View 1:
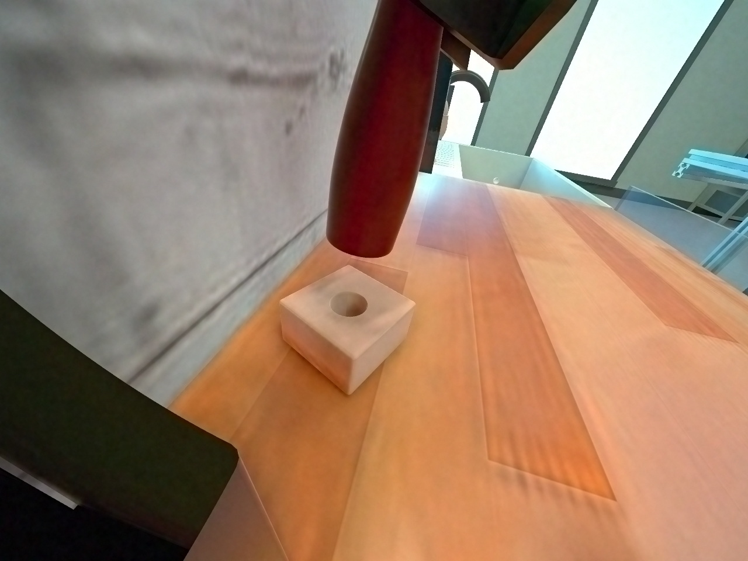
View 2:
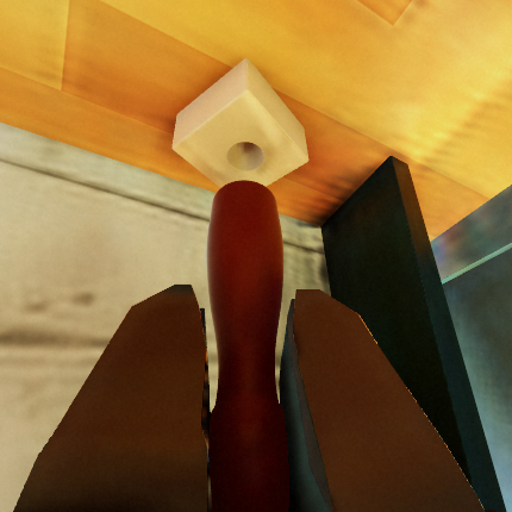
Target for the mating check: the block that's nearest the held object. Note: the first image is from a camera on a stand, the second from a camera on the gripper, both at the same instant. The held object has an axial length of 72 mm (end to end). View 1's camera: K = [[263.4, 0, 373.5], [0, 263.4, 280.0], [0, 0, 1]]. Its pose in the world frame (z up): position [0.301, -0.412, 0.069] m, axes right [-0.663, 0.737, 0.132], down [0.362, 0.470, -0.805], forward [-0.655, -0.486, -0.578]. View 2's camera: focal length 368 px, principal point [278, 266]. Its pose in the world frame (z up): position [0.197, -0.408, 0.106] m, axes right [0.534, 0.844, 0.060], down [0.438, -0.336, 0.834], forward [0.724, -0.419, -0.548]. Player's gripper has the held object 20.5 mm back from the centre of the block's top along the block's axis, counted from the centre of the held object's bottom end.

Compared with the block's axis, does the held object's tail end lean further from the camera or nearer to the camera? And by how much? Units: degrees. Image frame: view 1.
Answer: Further, 1 deg

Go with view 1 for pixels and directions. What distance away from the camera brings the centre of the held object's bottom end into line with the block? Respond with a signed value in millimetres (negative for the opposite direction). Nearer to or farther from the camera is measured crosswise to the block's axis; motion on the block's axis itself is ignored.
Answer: 0.4

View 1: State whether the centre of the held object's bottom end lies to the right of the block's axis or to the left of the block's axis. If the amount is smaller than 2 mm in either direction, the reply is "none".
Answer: none
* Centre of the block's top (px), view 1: [350, 301]
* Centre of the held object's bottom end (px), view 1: [359, 241]
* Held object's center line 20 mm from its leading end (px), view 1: [378, 157]
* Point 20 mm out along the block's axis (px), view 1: [357, 242]
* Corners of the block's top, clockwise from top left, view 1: [277, 300], [348, 263], [417, 302], [354, 359]
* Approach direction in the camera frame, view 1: [-0.13, 0.80, 0.58]
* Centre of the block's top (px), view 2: [242, 155]
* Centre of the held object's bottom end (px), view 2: [244, 205]
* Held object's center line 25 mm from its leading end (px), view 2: [245, 279]
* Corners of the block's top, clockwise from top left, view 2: [170, 148], [247, 89], [310, 161], [238, 203]
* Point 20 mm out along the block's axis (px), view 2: [242, 204]
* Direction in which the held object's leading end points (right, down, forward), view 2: [-0.07, -0.77, 0.63]
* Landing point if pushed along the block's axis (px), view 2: [244, 154]
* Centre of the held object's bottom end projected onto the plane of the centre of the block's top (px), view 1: [352, 302]

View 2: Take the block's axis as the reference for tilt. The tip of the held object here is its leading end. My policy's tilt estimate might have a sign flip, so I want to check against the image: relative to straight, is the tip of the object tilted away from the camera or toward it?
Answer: The tip is tilted away from the camera.
